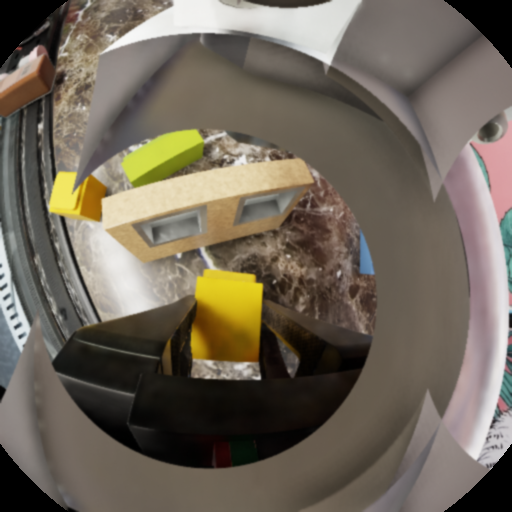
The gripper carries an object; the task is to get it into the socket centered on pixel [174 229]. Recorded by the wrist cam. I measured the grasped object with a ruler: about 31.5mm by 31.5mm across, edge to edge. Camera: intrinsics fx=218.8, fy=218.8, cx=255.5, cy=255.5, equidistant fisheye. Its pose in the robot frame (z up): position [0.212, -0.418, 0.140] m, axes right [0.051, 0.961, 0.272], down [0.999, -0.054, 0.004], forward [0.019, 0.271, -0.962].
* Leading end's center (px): [228, 277]
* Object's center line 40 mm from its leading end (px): [222, 351]
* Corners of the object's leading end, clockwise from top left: [203, 268], [257, 274], [247, 283], [204, 279]
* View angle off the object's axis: 78°
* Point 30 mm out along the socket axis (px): [185, 278]
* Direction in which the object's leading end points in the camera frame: [0.06, -0.95, 0.32]
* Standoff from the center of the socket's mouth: 35.5 mm
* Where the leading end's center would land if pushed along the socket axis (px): [211, 218]
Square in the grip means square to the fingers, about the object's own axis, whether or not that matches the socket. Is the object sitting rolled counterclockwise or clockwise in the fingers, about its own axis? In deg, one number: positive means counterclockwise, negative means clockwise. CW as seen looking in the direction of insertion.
1
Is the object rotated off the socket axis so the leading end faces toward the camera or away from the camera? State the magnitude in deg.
Away, 3°
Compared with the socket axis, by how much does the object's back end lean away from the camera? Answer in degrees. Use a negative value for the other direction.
-3
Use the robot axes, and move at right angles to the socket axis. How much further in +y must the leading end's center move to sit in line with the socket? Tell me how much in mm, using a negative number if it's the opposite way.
-22.0
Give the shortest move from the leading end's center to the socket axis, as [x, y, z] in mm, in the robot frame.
[4.9, -22.0, -0.9]
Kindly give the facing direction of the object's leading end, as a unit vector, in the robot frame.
[-0.94, 0.19, -0.29]
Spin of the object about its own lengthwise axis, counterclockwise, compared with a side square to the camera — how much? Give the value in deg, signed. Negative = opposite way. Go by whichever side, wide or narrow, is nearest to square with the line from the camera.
-5
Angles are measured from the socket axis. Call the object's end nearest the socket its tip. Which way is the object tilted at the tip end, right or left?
Right
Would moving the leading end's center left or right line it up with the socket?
Left
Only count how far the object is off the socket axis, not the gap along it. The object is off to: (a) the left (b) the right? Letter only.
b
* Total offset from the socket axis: 22.6 mm
